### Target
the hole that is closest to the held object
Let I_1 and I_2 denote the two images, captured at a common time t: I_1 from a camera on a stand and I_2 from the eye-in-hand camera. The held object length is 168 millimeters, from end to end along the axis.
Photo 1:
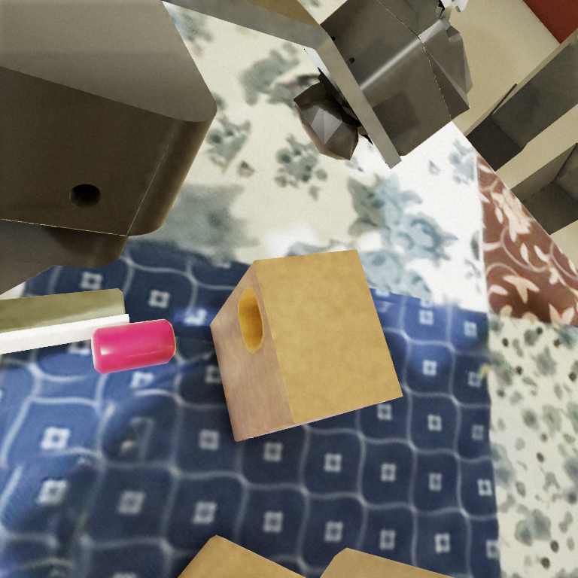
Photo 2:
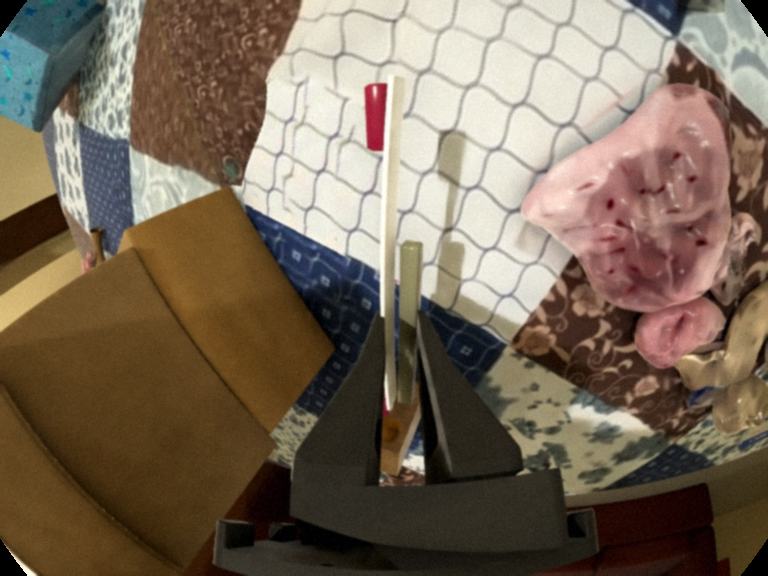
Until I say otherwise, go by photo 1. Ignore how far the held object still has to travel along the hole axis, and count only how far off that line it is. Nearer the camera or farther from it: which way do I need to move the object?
Farther from it.

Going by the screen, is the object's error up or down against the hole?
The error is down on the screen.

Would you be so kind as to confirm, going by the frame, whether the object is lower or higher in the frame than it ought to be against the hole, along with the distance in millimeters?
Lower, 2.1 mm

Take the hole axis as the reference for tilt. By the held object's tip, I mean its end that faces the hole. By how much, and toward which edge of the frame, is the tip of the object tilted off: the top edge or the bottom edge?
2° toward the bottom edge

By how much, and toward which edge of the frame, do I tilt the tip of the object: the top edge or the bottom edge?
2° toward the top edge

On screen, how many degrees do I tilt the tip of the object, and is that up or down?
2°, up

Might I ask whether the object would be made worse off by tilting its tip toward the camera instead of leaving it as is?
No
